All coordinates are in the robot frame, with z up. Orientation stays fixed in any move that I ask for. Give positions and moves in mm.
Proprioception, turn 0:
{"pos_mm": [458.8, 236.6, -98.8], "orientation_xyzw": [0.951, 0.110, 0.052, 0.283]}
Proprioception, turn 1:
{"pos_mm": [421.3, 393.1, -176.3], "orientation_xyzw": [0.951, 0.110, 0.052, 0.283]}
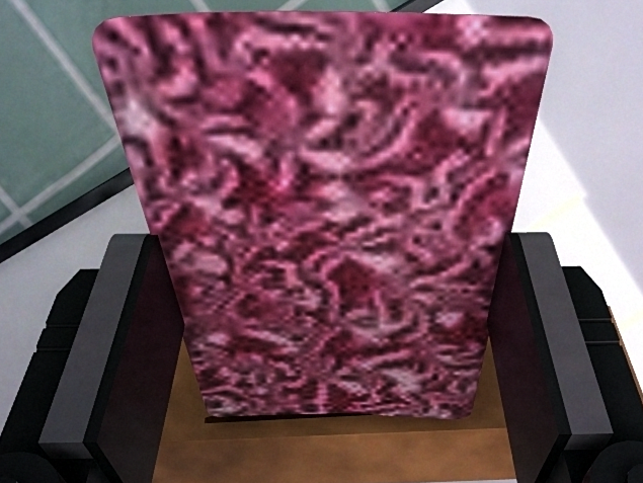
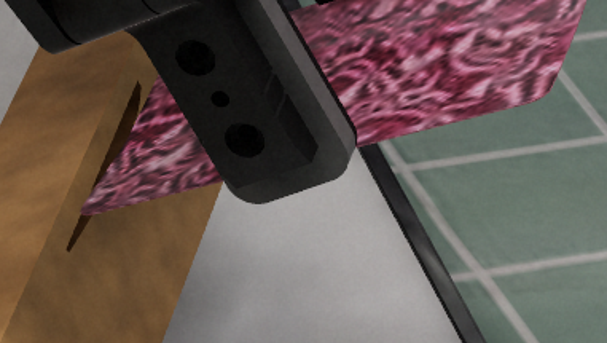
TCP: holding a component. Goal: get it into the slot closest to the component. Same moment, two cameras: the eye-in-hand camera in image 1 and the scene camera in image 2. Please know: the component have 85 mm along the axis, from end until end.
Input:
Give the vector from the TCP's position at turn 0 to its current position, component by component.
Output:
[-37.5, 156.5, -77.5]
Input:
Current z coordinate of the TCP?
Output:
-176.3 mm
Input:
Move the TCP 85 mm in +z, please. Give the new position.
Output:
[421.3, 393.1, -91.3]
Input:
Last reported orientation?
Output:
[0.951, 0.110, 0.052, 0.283]
